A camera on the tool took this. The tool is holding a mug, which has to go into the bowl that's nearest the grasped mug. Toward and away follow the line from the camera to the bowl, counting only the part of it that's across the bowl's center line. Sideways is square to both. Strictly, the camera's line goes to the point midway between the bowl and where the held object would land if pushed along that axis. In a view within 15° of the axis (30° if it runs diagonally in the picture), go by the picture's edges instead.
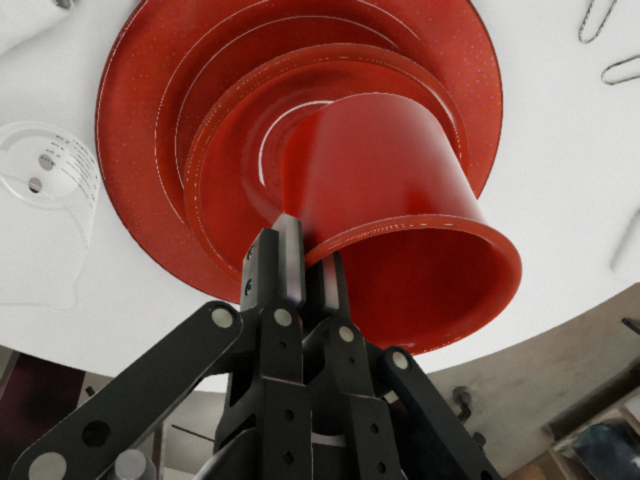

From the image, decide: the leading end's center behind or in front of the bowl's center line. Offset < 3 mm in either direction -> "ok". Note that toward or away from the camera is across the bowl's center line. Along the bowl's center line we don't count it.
In front
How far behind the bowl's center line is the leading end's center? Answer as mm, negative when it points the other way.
-27.2
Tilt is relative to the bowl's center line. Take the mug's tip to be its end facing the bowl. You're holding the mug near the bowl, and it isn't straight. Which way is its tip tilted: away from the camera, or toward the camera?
toward
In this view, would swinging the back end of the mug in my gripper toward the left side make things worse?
Yes
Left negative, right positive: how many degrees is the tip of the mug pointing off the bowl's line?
10.7°
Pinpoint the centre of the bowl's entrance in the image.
(332,195)
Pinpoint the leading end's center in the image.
(363,163)
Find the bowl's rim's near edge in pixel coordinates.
(267,79)
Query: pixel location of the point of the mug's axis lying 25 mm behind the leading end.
(372,199)
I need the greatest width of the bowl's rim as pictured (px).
266
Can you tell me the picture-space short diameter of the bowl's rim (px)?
224
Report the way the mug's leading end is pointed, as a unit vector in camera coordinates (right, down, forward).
[-0.10, -0.75, 0.65]
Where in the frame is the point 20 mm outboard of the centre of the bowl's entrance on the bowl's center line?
(340,213)
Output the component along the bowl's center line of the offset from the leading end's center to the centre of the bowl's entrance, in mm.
30.5
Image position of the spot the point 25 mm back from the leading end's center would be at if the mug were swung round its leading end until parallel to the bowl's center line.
(378,188)
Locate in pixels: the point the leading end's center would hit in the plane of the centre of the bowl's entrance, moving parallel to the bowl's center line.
(347,138)
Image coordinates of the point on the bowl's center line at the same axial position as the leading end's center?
(344,224)
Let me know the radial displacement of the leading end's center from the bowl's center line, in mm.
35.1
